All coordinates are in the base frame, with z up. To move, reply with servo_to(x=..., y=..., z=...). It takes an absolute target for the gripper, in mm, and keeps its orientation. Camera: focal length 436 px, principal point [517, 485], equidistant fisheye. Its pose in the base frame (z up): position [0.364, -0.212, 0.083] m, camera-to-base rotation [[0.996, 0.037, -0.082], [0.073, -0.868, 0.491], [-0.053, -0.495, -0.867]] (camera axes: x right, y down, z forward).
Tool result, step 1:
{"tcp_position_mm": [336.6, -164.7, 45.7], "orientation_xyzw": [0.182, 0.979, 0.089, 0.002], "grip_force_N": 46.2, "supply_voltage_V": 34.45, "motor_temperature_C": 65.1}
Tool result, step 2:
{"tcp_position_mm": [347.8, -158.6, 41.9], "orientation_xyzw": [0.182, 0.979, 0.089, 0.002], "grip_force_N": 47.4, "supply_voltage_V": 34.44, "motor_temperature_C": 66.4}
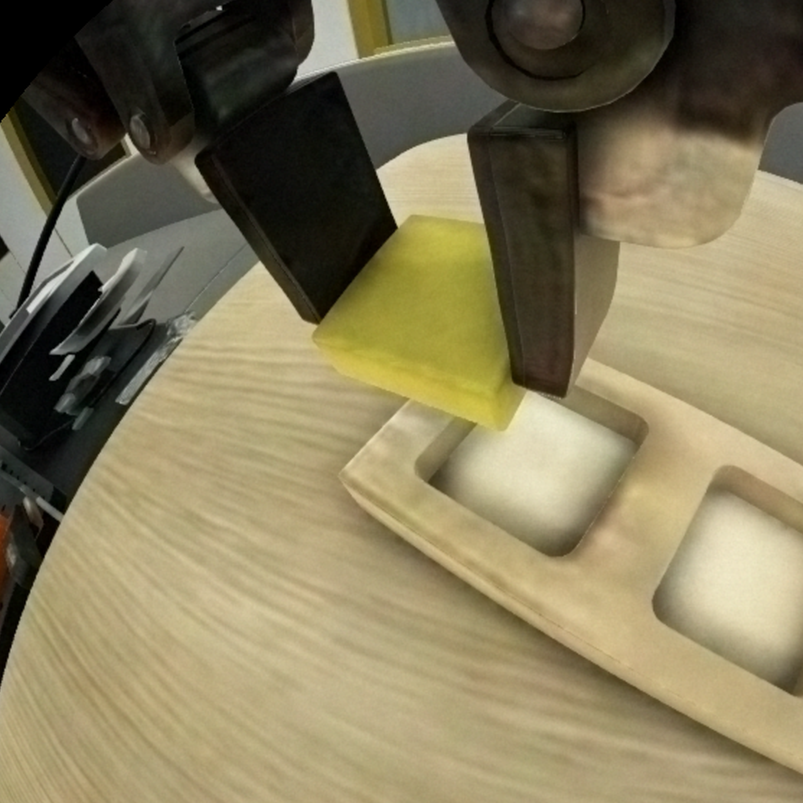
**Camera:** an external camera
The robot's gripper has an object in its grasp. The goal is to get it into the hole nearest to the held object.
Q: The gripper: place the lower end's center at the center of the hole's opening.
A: servo_to(x=359.7, y=-164.7, z=18.2)
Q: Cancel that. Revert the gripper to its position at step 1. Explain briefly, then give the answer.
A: Now at [347.8, -158.6, 41.9]
Move by [-11.2, -6.1, 3.8]
x: 347.8 - 11.2 = 336.6
y: -158.6 - 6.1 = -164.7
z: 41.9 + 3.8 = 45.7
So: servo_to(x=336.6, y=-164.7, z=45.7)
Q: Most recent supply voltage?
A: 34.44 V
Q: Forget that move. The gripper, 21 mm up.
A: servo_to(x=347.8, y=-158.6, z=62.9)
